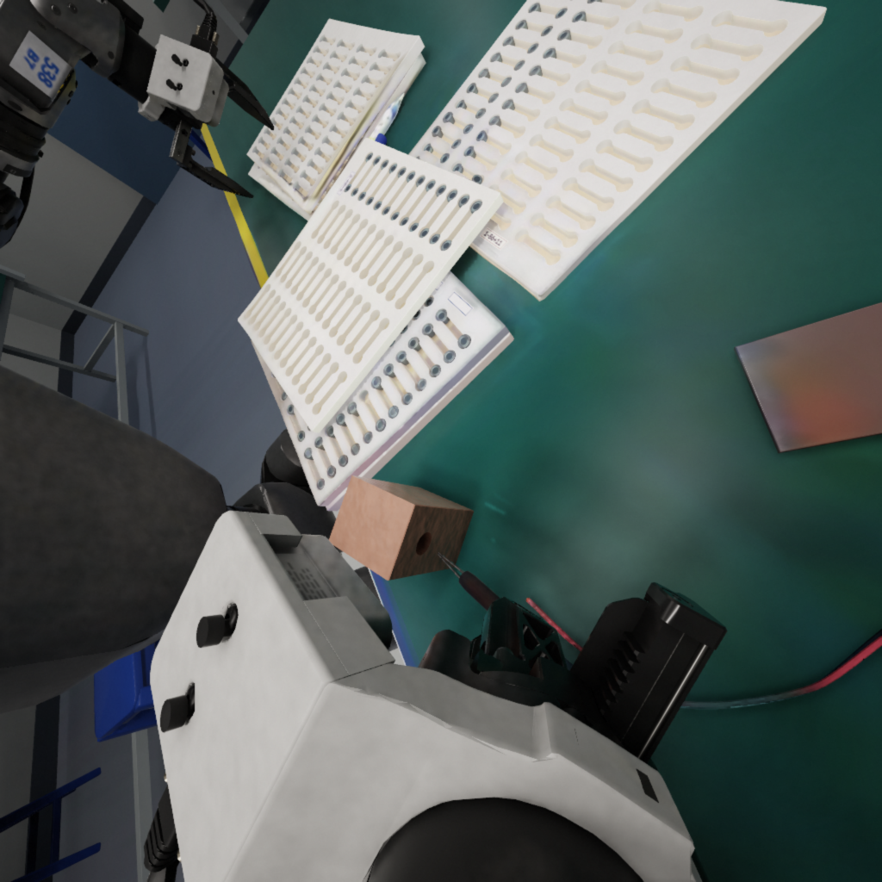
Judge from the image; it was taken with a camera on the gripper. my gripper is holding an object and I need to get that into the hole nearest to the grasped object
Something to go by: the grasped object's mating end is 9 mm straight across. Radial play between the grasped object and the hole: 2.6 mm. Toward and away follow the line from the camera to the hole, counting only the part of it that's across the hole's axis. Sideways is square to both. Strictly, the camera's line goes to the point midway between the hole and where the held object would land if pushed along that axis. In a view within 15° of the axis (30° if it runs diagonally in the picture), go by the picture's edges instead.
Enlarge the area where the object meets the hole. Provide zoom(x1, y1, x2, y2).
zoom(390, 500, 510, 620)
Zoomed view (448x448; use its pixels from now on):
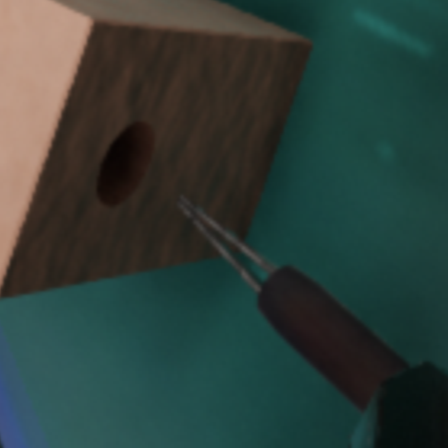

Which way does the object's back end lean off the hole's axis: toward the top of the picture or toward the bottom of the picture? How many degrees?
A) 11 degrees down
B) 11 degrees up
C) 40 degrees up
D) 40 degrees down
A

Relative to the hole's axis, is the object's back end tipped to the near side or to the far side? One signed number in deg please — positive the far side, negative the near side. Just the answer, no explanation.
-11

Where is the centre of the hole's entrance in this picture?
(126, 163)

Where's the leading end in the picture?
(180, 199)

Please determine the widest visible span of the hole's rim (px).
94

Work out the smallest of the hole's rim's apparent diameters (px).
44

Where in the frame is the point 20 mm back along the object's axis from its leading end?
(264, 276)

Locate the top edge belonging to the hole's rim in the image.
(147, 122)

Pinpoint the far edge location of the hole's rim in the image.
(145, 174)

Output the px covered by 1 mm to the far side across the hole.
3.1

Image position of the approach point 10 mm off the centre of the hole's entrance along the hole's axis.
(176, 190)

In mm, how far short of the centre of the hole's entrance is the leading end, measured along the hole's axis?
10.2 mm

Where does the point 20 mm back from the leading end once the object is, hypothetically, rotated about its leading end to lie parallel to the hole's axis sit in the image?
(289, 257)

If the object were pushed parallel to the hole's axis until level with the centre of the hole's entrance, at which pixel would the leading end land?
(128, 171)

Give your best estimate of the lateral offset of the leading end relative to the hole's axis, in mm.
2.0
